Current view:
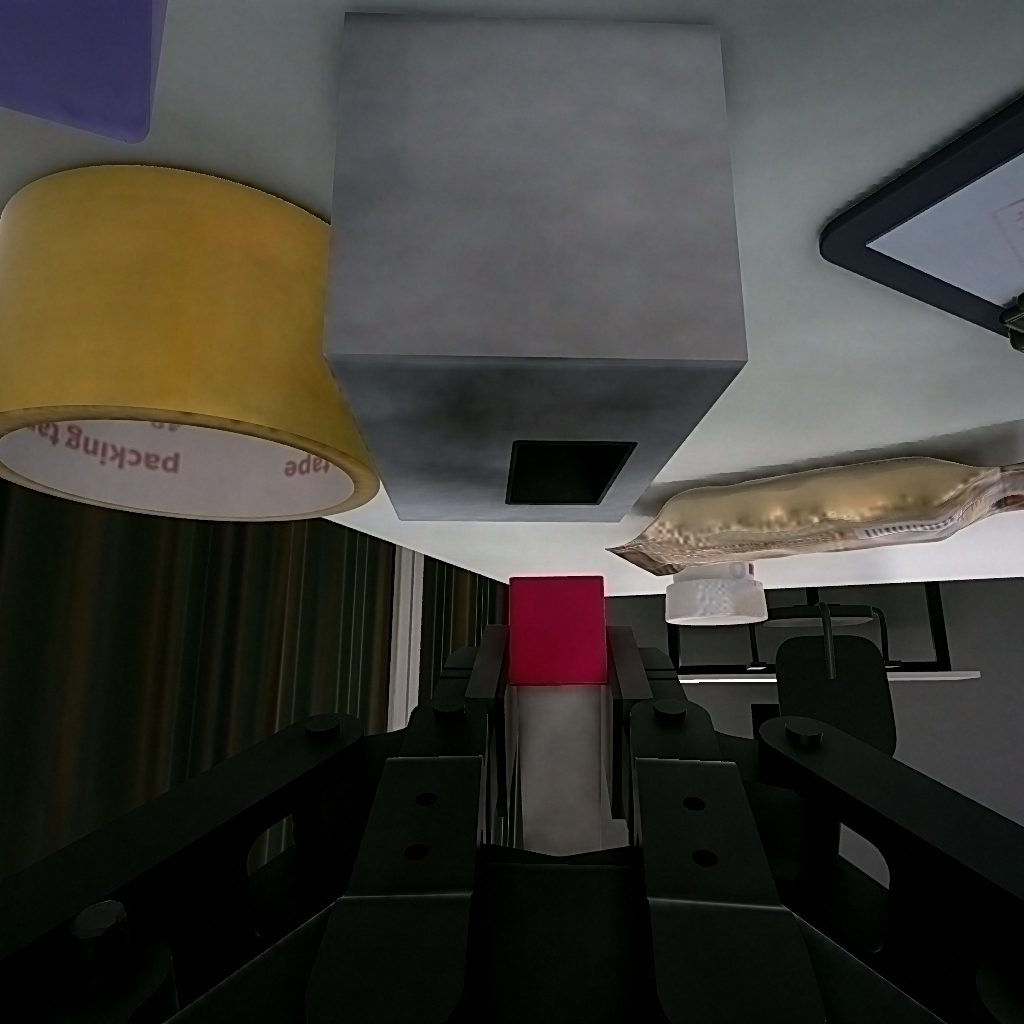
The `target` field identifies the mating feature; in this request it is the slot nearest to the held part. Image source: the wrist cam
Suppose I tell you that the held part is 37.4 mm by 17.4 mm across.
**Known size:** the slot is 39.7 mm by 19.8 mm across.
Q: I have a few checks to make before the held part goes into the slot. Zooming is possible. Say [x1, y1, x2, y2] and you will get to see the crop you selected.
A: [210, 230, 810, 830]
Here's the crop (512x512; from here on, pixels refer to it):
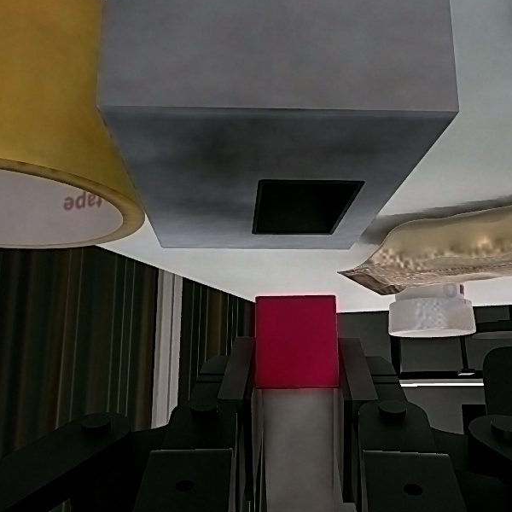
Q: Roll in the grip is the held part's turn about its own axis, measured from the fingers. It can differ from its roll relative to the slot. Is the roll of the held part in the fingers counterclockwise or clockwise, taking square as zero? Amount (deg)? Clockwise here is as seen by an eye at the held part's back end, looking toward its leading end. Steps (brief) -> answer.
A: Across its leading end, its midline runs from (259, 306) to (331, 305)
Square in the fingers, that would run from (259, 306) to (331, 305)
So it's rolled about 0°
Final answer: 0°
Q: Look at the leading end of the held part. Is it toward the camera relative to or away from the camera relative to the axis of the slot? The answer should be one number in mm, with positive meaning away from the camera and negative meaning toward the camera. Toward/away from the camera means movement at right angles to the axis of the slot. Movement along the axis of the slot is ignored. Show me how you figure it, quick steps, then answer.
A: Leading end at (295, 305), slot at (300, 211)
Gap along the axis ≈ 21.0 mm
Pushed straight in, it lands at (294, 223)
Its miss has a component of 11.7 px away from the camera
Scale that way ≈ 1.14 px/mm
Offset = 11.7 / 1.14 = 10.3 mm
Final answer: 10.3
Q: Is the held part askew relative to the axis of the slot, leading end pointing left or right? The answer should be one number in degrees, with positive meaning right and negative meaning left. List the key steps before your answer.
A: Leading end at (295, 305)
30 mm back along its center line: (298, 433)
If it were straight, that would be at (297, 434)
The difference has a component of 0.8 px right
At about 4.29 px/mm, that's 0.8 / 4.29 = 0.2 mm
Its back end leans asin(0.2 / 30) = 0° that way
Final answer: 0
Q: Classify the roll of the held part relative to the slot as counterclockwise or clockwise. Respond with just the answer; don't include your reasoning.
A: counterclockwise
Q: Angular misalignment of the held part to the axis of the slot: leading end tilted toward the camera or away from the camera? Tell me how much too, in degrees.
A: toward, 1°
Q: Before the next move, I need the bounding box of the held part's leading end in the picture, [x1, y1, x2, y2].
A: [255, 294, 336, 314]
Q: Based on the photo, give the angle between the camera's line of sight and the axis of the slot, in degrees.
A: 73°
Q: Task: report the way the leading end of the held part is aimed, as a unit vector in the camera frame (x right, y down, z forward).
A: [-0.01, -0.97, 0.22]
